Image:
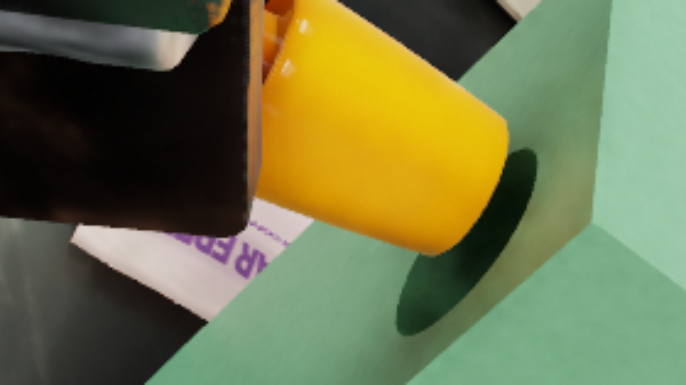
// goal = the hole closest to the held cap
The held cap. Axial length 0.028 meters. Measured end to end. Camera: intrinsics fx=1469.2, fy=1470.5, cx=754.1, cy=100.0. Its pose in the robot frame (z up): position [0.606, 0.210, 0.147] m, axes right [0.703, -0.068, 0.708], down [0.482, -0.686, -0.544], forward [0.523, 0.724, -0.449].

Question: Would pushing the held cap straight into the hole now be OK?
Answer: No. Swing the held cap's rear end 8.0° up in the image and 4.4° farther from the camera, pivoting on its leading end. Move the held cap 4.1 mm down in the image. Then guide it straight in.
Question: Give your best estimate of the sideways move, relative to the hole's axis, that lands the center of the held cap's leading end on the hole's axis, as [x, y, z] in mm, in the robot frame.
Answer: [-0.3, -2.0, -3.6]
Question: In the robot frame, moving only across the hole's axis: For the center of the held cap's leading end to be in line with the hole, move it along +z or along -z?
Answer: -z
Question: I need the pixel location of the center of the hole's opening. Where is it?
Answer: (466, 239)
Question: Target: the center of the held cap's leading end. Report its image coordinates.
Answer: (466, 186)
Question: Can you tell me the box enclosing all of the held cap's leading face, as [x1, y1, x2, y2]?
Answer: [421, 115, 512, 259]
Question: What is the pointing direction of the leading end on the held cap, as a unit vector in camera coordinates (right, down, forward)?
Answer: [0.74, 0.46, 0.48]
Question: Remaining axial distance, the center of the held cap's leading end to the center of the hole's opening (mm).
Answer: 3.4 mm
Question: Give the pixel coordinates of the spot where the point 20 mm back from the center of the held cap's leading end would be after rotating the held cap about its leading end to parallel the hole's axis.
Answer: (293, 61)
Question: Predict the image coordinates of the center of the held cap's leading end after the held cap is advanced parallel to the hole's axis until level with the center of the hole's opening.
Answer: (493, 206)
